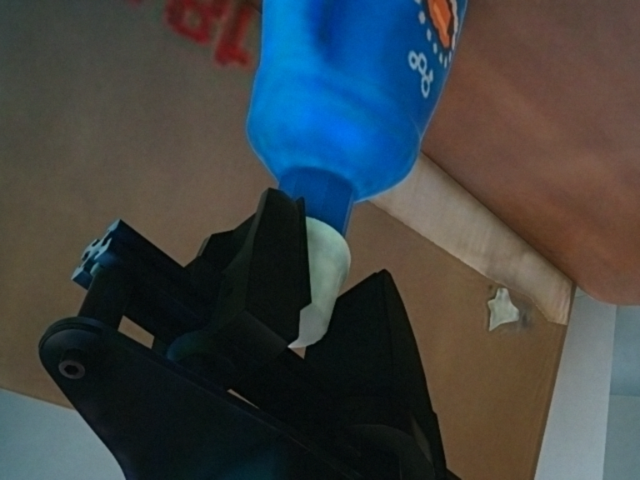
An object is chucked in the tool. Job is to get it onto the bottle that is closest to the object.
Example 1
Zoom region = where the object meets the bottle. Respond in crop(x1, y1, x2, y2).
crop(220, 150, 380, 310)
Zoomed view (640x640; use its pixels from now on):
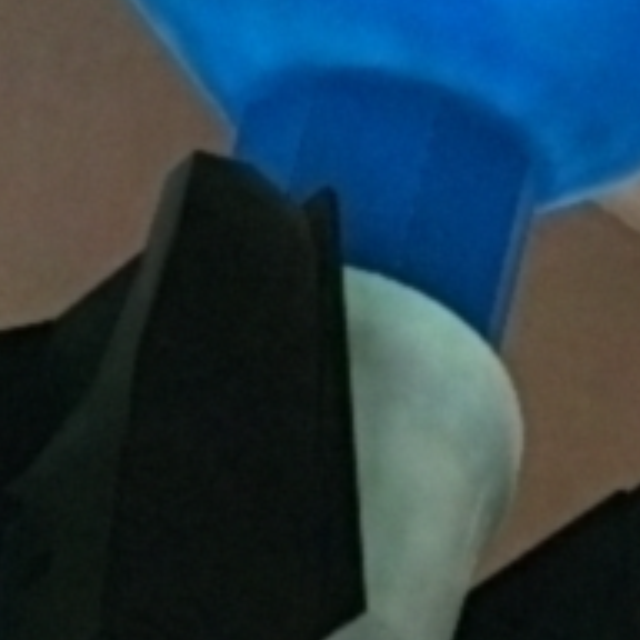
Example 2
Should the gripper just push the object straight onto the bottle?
Not yet. Tilt the object's rear end 24° away from the camera, pivoting on its leading end. Then guide it straight on.
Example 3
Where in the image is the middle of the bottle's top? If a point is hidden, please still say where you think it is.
[347, 327]
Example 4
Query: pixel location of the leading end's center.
[325, 403]
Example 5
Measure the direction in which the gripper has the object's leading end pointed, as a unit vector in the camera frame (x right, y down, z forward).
[0.15, -0.69, 0.71]
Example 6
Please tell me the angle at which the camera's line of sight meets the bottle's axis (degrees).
69°
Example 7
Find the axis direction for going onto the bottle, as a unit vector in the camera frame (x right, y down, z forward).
[0.23, -0.91, 0.36]
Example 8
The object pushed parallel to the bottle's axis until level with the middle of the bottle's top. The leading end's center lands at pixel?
[346, 324]
